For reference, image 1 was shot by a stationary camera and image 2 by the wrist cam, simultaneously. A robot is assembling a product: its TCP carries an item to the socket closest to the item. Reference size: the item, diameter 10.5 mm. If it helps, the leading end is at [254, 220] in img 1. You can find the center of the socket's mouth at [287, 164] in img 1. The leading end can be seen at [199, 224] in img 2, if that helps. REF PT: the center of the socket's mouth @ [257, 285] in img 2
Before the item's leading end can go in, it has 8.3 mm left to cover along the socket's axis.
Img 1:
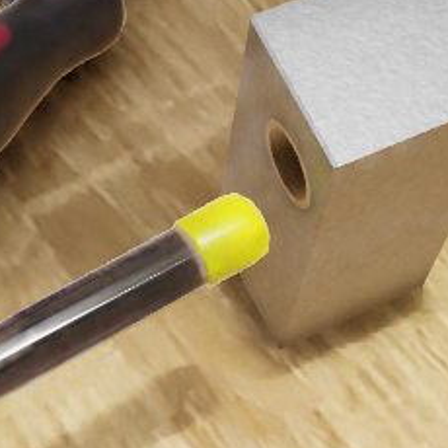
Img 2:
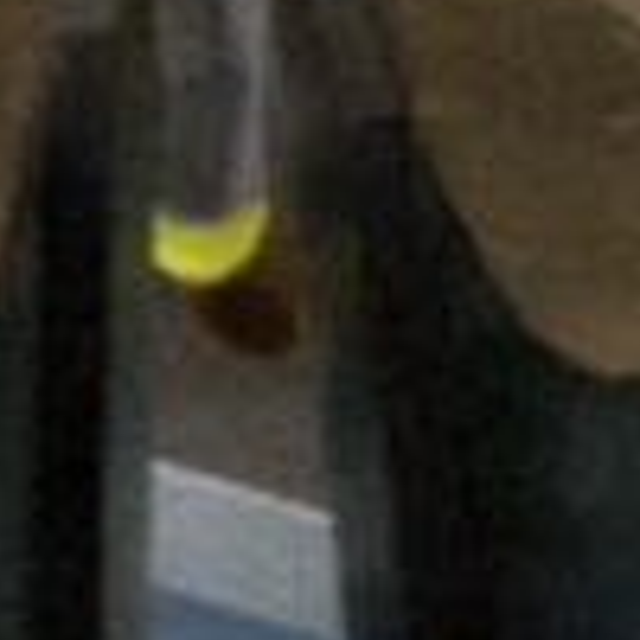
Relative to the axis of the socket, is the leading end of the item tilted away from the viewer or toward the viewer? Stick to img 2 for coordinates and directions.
Away
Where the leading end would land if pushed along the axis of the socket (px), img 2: [187, 264]
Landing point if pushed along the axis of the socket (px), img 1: [306, 198]
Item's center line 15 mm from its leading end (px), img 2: [199, 145]

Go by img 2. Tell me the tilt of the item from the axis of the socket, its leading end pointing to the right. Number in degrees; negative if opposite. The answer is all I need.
7

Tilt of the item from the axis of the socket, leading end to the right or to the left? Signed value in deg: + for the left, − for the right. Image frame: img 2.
-7
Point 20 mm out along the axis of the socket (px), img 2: [296, 187]
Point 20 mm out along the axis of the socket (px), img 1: [161, 215]
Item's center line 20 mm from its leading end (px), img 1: [133, 287]

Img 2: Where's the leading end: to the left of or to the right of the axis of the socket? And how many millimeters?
6.1 mm left
